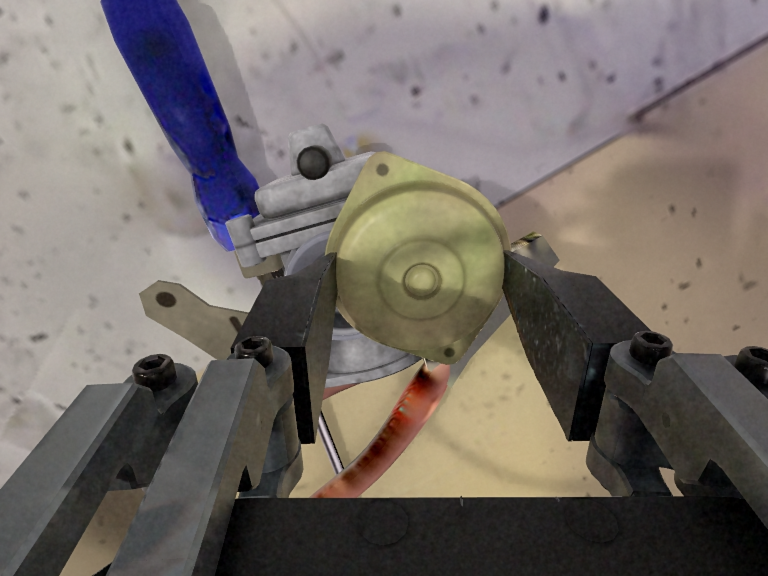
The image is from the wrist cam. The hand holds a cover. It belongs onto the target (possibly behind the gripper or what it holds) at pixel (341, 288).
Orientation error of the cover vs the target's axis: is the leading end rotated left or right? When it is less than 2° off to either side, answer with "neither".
neither

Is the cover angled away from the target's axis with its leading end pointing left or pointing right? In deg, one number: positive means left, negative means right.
0

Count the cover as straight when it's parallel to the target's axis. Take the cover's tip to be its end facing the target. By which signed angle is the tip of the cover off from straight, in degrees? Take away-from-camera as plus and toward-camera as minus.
-3°

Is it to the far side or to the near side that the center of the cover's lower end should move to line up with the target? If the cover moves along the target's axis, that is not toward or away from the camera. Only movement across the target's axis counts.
far side

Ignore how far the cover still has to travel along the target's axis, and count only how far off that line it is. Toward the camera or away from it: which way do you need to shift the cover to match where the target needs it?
Away
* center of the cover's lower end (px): (418, 267)
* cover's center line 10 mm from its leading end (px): (421, 279)
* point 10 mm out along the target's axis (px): (339, 300)
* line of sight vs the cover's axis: 20°
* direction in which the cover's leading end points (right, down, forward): [-0.02, -0.37, 0.93]
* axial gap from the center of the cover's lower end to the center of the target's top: 6 mm
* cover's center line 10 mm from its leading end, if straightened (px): (421, 277)
